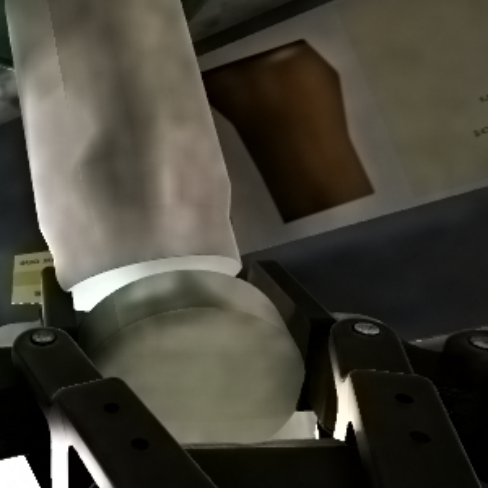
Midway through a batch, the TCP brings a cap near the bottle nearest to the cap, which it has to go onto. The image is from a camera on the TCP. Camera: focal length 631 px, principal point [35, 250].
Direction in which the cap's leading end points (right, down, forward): [-0.02, -0.55, 0.84]
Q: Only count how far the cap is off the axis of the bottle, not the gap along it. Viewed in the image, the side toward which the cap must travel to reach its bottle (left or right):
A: Left
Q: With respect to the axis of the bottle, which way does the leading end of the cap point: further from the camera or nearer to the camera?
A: Further
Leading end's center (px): [175, 357]
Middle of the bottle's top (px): [149, 286]
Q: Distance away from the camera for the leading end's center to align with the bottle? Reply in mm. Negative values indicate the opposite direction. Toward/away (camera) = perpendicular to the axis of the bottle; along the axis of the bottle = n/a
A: 0
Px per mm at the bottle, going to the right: 4.2
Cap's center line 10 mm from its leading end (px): [184, 388]
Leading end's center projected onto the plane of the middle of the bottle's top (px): [159, 284]
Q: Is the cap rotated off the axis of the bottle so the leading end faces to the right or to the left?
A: Left
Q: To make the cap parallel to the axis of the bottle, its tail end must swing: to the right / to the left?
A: Left
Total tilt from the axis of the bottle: 37.8°
